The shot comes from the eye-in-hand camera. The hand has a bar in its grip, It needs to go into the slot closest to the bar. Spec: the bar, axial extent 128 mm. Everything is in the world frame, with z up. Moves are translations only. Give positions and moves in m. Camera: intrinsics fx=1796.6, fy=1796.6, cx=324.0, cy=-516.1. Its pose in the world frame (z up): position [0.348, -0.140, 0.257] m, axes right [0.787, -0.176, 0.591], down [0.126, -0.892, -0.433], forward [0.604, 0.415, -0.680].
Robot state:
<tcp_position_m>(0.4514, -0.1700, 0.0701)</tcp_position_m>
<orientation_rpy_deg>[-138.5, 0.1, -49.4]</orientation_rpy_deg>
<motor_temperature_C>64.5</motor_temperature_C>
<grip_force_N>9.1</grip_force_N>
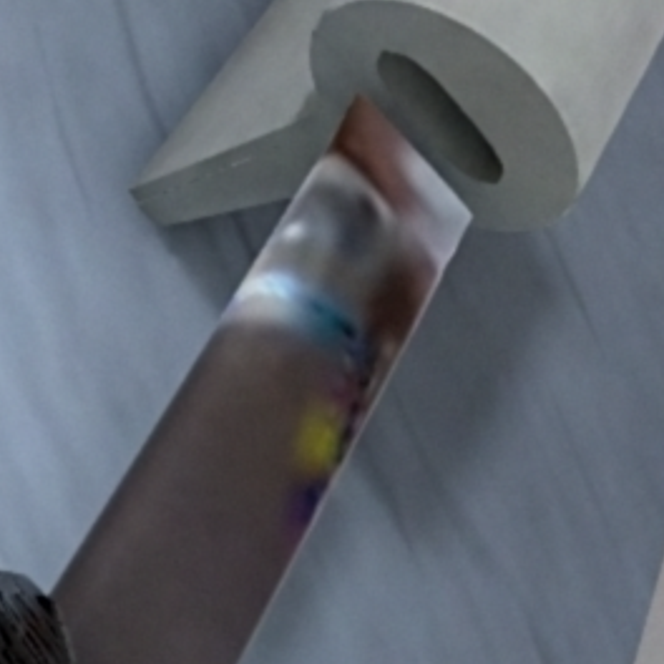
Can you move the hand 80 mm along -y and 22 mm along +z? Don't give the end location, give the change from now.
(0.0000, -0.0800, 0.0220)
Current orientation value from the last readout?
[-138.5, 0.1, -49.4]
